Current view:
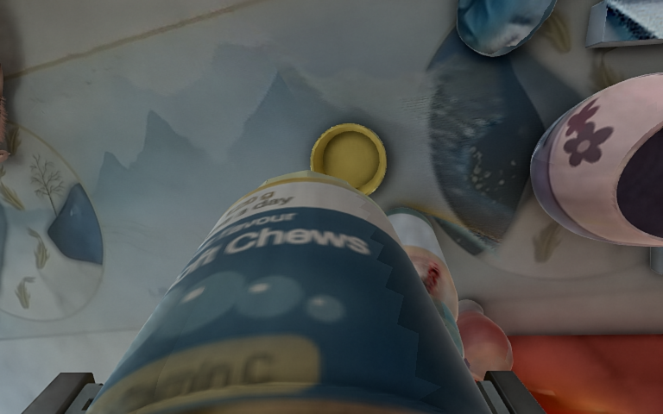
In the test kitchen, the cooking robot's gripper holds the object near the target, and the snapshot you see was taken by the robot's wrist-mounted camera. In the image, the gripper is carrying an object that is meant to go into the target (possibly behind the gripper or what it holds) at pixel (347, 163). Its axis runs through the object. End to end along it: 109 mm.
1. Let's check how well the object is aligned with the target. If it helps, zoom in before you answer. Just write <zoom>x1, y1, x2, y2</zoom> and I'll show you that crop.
<zoom>30, 14, 430, 414</zoom>
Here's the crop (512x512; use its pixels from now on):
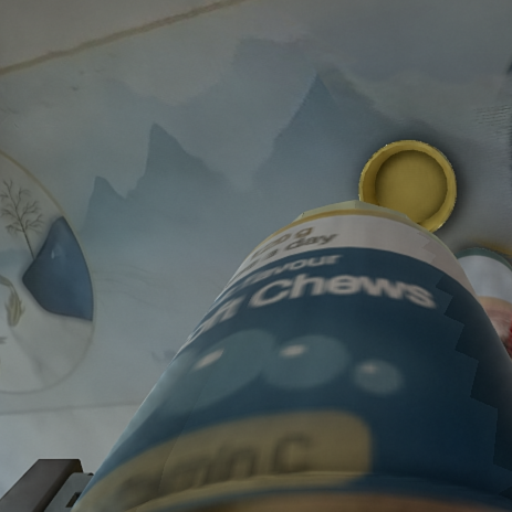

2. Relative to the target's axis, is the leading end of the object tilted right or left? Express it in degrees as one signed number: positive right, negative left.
-13

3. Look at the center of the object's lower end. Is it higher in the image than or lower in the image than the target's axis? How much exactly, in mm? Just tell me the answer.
Lower, 9.4 mm

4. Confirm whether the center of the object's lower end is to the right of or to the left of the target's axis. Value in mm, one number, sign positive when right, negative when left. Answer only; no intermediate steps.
2.4

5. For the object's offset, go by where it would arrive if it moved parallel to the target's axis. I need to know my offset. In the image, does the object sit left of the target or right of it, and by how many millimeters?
Right of it, 2.4 mm

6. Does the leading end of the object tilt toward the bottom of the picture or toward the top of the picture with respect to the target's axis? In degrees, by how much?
Up, 6°

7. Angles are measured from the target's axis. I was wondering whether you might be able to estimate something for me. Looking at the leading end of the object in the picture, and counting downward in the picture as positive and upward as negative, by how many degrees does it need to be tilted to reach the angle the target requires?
+6°
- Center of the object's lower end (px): (353, 287)
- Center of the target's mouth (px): (406, 191)
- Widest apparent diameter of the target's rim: 91 px
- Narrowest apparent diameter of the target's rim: 89 px
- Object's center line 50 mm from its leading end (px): (348, 409)
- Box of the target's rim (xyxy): [362, 145, 452, 234]
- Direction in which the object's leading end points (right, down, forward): [-0.06, -0.37, 0.93]
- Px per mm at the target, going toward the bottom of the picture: 1.6
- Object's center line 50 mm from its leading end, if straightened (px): (285, 382)
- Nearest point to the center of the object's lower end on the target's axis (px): (344, 256)
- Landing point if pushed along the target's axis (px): (410, 206)
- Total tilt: 15°
